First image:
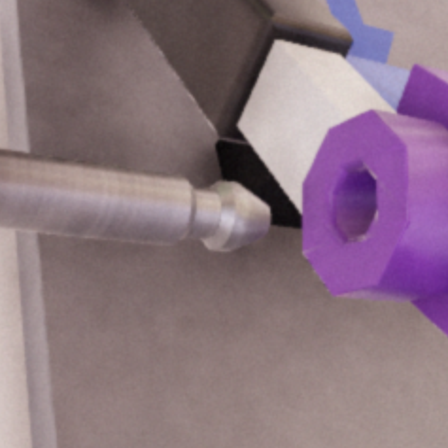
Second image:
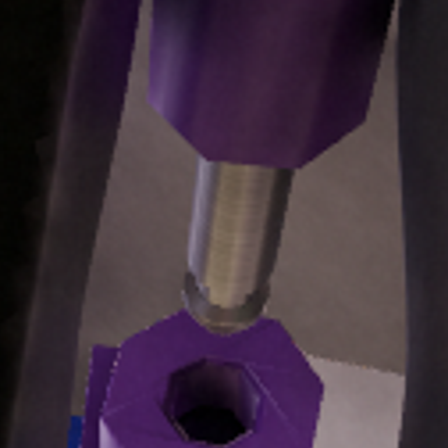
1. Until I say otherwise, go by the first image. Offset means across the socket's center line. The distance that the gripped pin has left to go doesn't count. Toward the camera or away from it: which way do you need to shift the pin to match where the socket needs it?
Toward
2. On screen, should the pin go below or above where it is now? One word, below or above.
above
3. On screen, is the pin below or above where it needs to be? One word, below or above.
below
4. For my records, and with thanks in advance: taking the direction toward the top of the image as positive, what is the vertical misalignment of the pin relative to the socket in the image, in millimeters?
-3.5 mm
